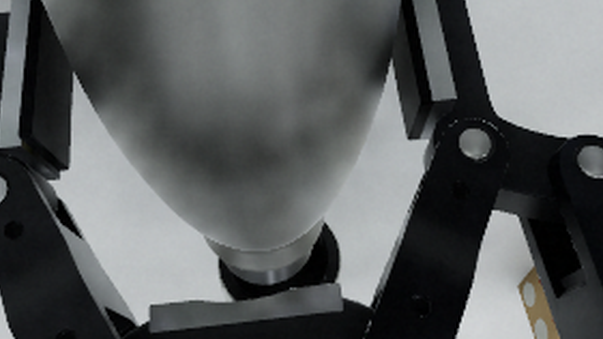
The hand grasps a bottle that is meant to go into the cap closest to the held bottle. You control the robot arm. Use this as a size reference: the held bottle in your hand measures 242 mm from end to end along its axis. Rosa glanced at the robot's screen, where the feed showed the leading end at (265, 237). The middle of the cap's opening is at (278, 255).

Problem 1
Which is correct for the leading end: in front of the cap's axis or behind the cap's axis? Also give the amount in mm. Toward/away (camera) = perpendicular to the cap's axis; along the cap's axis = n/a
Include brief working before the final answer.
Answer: Leading end at (265, 237), cap at (278, 255)
Gap along the axis ≈ 8.9 mm
Pushed straight in, it lands at (267, 250)
Its miss has a component of 5.8 px away from the viewer
Scale that way ≈ 2.67 px/mm
Offset = 5.8 / 2.67 = 2.2 mm
Final answer: 2.2 mm behind

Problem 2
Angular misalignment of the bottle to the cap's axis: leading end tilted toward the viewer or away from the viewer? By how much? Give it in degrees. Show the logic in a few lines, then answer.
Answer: If it were straight, the bottle would be seen about 30° from end-on
It's seen about 25° from end-on
Its back end leans 30 - 25 = 5° toward the viewer, so its leading end points away from the viewer
Final answer: 5° away

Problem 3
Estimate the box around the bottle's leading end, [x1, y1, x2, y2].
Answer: [218, 194, 313, 284]

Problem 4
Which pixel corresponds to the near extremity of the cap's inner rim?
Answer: (284, 302)

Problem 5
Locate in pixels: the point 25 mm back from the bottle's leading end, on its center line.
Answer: (260, 202)

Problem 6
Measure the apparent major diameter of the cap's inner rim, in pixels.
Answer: 99

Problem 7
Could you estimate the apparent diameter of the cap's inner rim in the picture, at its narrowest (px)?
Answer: 90

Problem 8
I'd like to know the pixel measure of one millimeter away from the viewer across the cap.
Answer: 2.7

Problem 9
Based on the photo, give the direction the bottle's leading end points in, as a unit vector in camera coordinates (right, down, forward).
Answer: [0.05, 0.65, 0.76]
